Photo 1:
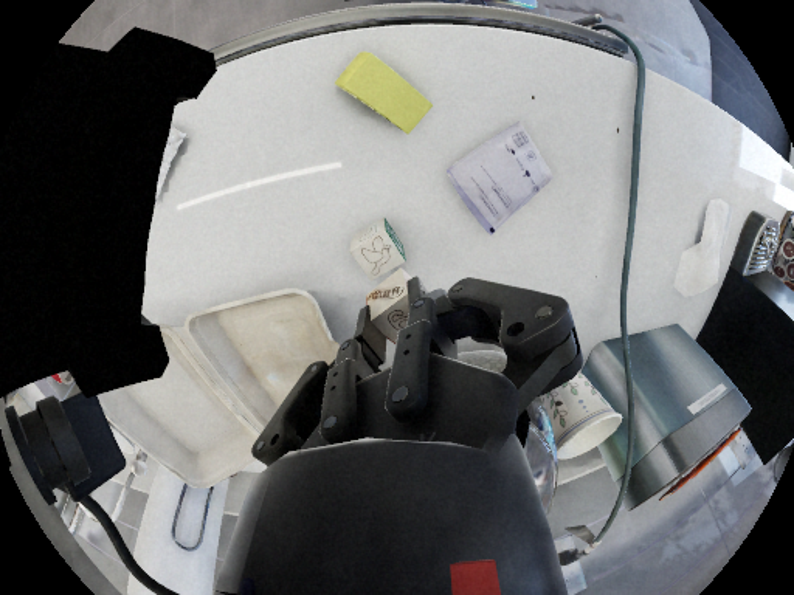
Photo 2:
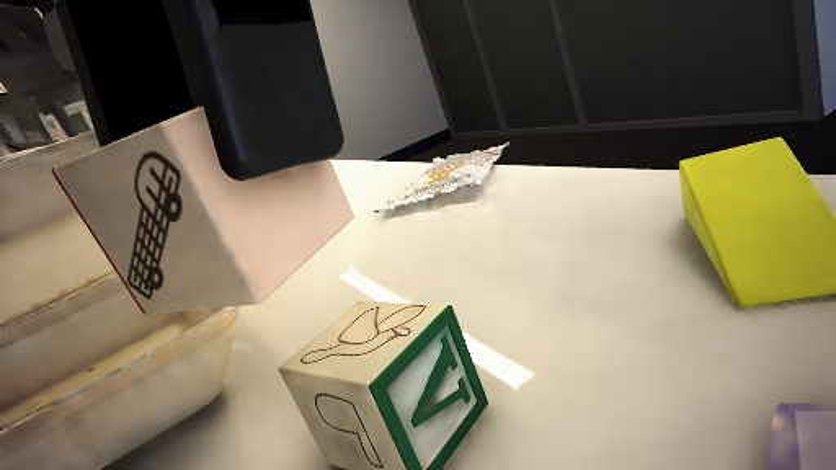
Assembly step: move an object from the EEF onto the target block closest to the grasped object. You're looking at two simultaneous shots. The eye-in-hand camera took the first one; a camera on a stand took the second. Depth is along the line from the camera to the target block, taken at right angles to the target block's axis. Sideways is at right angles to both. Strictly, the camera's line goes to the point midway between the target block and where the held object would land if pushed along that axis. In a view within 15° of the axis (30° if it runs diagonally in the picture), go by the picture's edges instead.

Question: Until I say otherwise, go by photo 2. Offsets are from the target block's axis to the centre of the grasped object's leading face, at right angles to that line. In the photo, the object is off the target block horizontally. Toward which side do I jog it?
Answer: The right side

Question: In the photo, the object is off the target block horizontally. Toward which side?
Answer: The left side

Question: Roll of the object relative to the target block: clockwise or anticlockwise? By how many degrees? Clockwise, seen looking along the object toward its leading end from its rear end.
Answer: 10° anticlockwise

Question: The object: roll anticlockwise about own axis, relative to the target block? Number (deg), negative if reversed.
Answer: 10

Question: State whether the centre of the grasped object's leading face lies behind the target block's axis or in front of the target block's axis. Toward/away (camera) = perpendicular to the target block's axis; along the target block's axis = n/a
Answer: In front

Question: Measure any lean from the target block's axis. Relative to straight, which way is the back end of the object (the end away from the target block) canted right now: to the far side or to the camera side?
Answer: Camera side

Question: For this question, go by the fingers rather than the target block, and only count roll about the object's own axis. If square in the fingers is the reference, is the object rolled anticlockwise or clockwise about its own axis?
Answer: Anticlockwise

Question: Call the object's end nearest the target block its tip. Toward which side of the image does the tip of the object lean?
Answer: Right
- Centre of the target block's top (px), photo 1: x=378, y=256
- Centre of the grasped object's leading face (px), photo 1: x=397, y=294
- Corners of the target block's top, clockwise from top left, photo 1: x=348, y=251, x=386, y=229, x=407, y=261, x=370, y=281
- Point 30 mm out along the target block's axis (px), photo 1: x=379, y=276
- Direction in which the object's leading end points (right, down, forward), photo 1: [-0.12, -0.59, 0.80]
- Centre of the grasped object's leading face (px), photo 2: x=254, y=265
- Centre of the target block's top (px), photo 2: x=363, y=335
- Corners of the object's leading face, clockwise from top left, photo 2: x=144, y=316, x=249, y=237, x=356, y=217, x=261, y=305
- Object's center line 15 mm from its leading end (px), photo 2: x=214, y=193
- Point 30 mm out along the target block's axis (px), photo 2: x=313, y=218
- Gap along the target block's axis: 28.8 mm
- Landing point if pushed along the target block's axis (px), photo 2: x=314, y=389
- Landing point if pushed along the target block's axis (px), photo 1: x=393, y=273

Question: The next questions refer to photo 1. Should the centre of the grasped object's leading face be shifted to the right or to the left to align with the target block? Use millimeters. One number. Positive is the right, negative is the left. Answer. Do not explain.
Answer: -10.1

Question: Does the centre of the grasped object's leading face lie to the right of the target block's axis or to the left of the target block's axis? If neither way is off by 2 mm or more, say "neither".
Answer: Right
